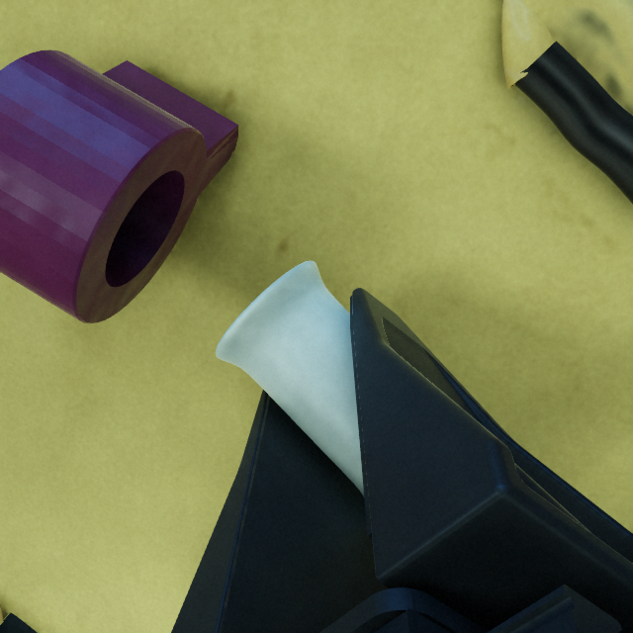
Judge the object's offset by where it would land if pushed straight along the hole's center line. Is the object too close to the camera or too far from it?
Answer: Too close
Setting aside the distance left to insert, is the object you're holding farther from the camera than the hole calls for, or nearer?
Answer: Nearer
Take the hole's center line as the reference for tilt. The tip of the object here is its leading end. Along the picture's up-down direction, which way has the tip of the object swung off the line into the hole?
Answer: Upward
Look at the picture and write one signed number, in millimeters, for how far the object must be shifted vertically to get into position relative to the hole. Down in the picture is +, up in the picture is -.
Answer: -1.4 mm
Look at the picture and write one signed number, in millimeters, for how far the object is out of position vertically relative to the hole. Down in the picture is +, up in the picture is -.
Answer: +1.4 mm
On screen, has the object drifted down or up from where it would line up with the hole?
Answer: Down
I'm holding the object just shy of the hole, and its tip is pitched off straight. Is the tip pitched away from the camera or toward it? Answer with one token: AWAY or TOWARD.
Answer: AWAY
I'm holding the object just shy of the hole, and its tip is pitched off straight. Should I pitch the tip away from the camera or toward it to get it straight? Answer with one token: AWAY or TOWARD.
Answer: TOWARD
